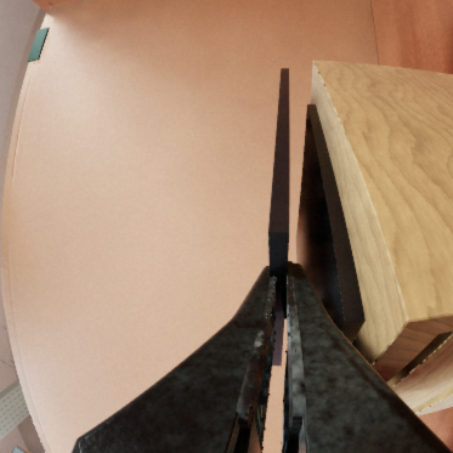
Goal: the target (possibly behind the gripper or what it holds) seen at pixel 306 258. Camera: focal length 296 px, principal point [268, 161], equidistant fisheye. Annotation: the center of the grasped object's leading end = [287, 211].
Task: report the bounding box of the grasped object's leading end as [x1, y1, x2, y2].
[281, 68, 289, 366]
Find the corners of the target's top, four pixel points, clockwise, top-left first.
[307, 103], [344, 322], [299, 409], [295, 239]
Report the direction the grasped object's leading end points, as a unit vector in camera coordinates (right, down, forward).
[1.00, 0.02, -0.06]
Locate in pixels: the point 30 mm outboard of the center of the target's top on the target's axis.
[247, 256]
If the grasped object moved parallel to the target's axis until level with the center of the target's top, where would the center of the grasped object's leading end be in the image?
[307, 211]
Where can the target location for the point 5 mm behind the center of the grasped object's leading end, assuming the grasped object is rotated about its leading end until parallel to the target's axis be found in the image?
[277, 210]
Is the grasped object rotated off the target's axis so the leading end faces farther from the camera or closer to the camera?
closer
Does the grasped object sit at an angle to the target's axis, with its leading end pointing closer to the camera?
yes
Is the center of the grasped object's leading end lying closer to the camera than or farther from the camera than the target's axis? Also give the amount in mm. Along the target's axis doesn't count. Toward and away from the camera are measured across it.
Hard to tell from this view: somewhere between 2 mm closer and 18 mm farther. I'd look again from closer, or from another side.
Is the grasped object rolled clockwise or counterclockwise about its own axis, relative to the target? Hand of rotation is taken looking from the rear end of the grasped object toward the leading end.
clockwise
